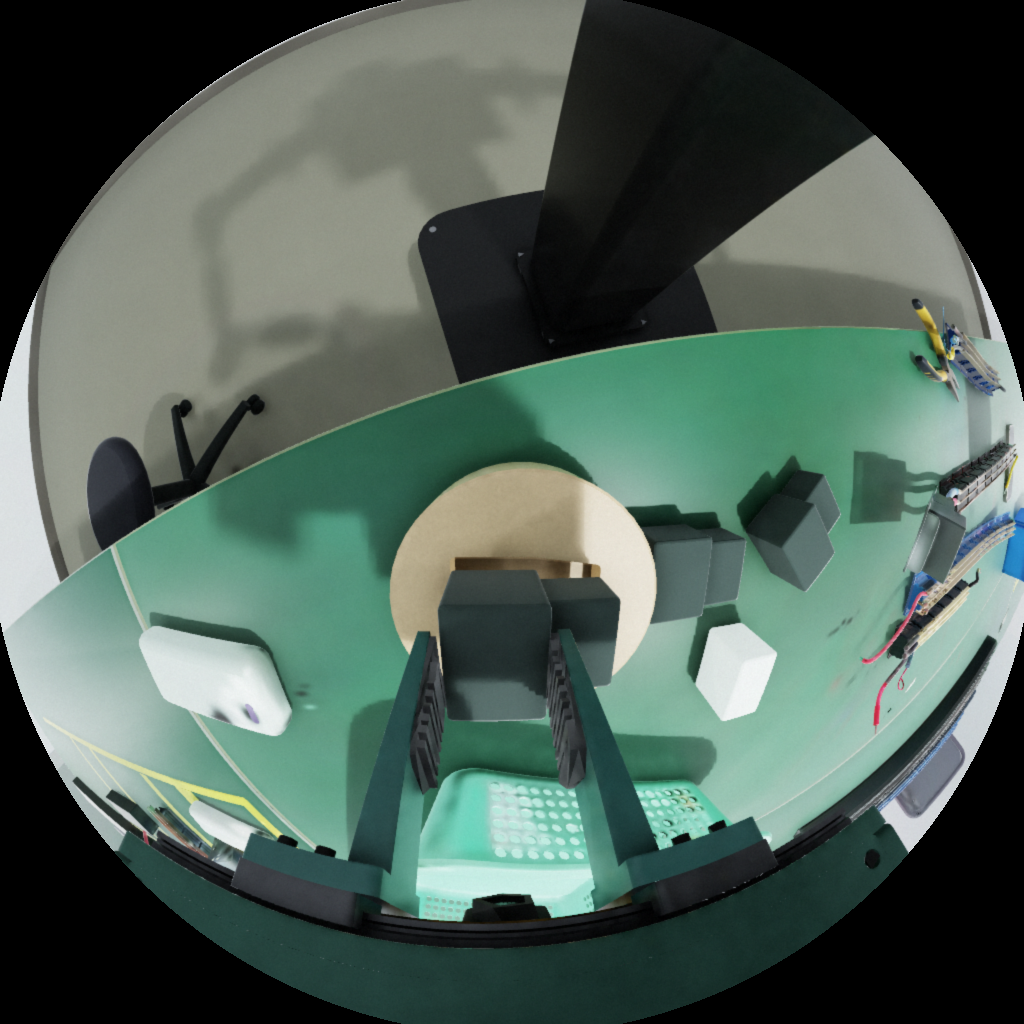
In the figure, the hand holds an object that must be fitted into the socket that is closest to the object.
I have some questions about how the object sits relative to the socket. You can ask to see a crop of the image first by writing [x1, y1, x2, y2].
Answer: [370, 470, 630, 730]
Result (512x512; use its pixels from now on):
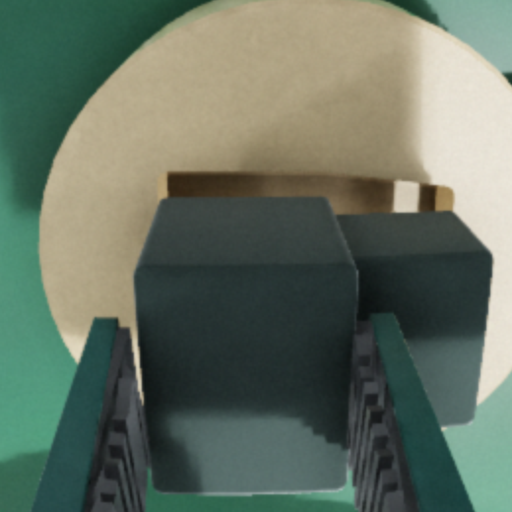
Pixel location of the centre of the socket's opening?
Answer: (307, 273)
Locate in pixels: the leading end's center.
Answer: (309, 296)
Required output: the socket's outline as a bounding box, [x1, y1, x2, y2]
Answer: [157, 171, 454, 364]
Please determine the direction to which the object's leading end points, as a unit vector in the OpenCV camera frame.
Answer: [-0.05, -0.14, 0.99]
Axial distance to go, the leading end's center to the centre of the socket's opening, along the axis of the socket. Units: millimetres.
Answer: 11 mm
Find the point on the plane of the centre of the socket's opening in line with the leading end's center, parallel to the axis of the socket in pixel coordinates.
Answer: (305, 273)
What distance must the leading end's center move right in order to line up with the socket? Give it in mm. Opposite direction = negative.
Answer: 0
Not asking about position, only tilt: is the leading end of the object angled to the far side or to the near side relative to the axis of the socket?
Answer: Far side
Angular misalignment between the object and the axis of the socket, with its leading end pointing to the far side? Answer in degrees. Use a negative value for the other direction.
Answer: 4
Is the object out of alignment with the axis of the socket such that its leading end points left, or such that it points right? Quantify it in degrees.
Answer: 2° left
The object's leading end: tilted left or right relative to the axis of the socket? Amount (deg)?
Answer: 2° left
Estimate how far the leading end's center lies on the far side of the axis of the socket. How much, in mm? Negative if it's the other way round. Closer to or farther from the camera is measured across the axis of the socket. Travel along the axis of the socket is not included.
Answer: 0
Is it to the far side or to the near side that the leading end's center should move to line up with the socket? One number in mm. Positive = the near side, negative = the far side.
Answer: 0
